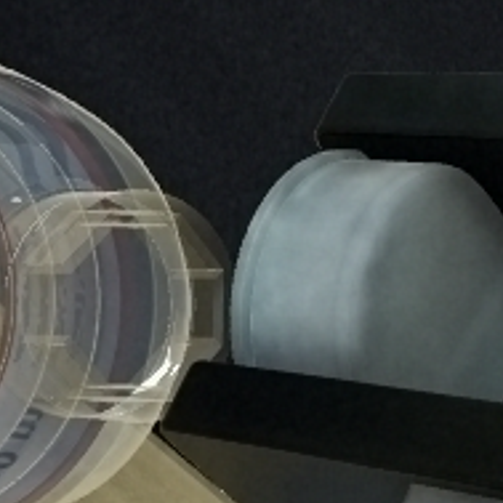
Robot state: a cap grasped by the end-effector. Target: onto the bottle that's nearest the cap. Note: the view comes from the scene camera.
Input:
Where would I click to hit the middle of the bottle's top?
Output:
x=145, y=306
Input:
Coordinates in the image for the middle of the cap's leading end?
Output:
x=336, y=307
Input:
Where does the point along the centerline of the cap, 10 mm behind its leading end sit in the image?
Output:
x=423, y=315
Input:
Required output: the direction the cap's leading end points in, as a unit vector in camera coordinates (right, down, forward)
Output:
[-0.73, -0.06, 0.68]
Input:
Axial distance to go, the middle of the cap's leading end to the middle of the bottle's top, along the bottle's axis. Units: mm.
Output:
33.2 mm
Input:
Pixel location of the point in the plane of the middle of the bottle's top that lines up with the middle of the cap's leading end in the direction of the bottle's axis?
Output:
x=141, y=303
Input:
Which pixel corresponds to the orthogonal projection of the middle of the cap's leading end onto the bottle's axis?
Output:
x=340, y=310
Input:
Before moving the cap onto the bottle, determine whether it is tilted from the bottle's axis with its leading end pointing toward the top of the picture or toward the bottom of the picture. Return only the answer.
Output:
up
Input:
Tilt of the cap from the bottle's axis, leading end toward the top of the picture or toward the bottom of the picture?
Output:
up
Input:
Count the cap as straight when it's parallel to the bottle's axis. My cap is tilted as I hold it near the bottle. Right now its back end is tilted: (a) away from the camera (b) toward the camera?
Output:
a
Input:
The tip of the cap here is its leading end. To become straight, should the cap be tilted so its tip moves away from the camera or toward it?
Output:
It should be tilted so its tip moves away from the camera.
